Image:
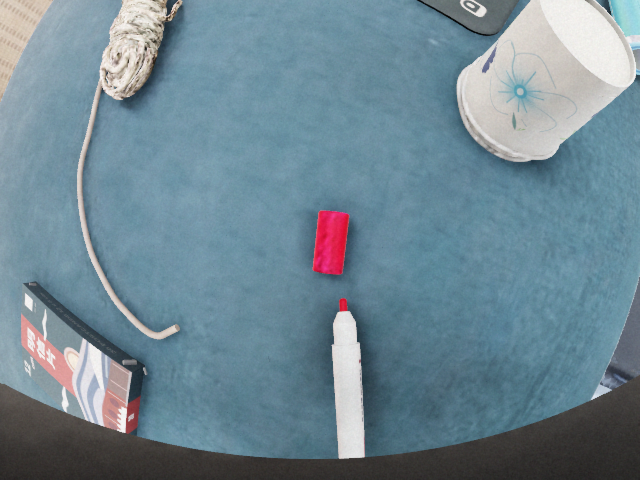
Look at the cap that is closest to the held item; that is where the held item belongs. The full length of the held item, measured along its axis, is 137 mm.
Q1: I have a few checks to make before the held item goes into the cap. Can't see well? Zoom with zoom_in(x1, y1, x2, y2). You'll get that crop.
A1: zoom_in(270, 220, 390, 340)
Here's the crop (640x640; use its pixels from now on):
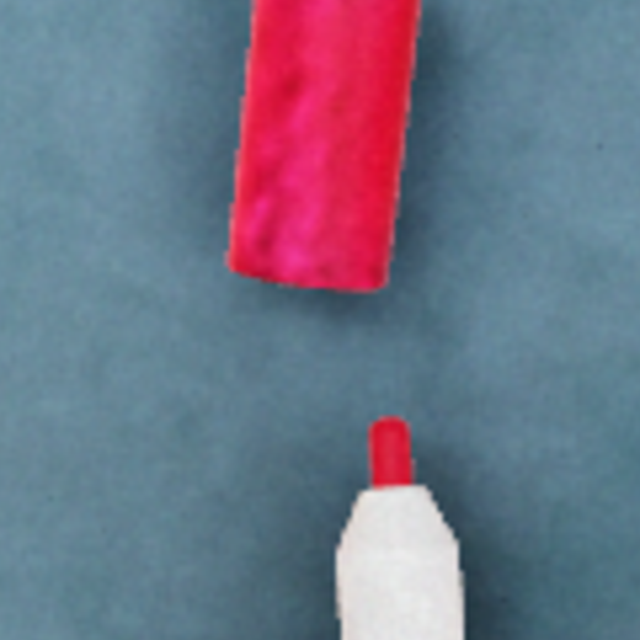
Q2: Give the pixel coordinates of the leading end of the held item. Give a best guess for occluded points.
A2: (388, 417)
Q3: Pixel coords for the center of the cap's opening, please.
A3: (307, 276)
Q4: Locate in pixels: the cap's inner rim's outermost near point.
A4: (303, 285)
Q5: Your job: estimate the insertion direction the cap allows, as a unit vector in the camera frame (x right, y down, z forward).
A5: [0.11, -0.99, -0.02]
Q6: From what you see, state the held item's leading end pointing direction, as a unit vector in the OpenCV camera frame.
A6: [-0.06, -0.97, 0.25]
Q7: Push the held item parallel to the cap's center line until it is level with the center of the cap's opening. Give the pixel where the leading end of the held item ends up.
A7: (403, 287)
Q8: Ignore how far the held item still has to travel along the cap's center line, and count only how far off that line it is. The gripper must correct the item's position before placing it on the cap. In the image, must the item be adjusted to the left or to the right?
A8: To the left
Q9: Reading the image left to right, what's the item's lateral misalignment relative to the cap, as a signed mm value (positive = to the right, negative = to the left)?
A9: +10 mm
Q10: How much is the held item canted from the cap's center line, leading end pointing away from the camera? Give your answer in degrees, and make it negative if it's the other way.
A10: 15.1
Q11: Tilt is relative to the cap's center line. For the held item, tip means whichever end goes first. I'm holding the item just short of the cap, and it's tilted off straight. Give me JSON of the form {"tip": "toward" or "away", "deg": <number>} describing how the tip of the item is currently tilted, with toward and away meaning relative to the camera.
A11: {"tip": "away", "deg": 15.1}
